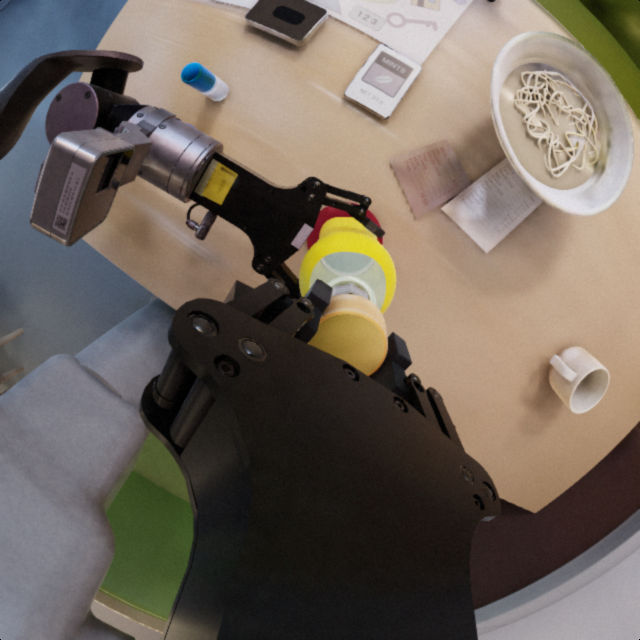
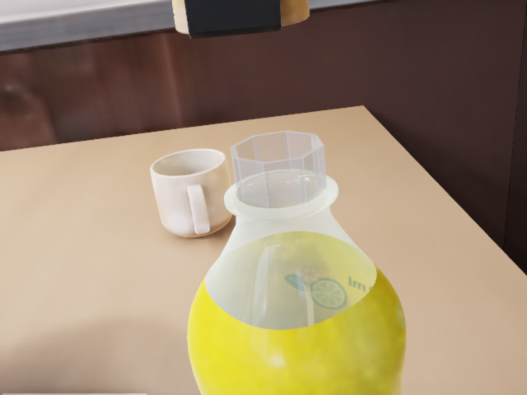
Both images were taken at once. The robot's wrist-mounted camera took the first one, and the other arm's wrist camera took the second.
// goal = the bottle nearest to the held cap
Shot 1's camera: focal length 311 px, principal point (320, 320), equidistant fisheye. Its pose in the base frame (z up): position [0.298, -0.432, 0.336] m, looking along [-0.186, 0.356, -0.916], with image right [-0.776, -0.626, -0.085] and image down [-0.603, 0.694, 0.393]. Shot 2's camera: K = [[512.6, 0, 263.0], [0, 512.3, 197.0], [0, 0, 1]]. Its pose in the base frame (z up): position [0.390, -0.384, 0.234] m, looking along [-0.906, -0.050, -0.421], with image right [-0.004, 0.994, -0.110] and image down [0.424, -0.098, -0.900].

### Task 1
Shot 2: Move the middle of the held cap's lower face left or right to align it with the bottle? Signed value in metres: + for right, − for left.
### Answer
+0.0048

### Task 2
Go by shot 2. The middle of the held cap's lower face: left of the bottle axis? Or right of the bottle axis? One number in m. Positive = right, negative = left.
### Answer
-0.0048

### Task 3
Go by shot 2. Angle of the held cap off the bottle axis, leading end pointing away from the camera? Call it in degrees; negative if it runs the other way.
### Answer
0

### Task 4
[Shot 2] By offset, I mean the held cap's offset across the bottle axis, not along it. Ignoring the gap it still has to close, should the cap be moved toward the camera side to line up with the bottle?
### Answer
No

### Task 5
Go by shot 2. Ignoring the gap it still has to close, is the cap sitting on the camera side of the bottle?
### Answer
Yes
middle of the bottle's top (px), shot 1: (347, 313)
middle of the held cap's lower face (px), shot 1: (347, 329)
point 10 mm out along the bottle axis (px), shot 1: (347, 321)
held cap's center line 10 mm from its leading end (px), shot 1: (346, 341)
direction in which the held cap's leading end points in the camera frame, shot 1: [0.09, -0.40, 0.91]
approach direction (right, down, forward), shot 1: [0.09, -0.39, 0.92]
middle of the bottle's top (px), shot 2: (276, 145)
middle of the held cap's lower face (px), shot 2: (243, 23)
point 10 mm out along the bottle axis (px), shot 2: (272, 109)
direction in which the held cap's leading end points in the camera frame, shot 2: [0.09, 0.90, 0.42]
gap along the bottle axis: 0.0326 m
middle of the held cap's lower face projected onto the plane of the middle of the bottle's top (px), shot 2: (258, 152)
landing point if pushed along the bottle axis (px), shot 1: (347, 302)

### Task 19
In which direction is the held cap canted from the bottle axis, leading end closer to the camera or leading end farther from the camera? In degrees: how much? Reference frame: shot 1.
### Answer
1° closer

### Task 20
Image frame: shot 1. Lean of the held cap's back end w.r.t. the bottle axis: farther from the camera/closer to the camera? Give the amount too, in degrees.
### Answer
1° farther
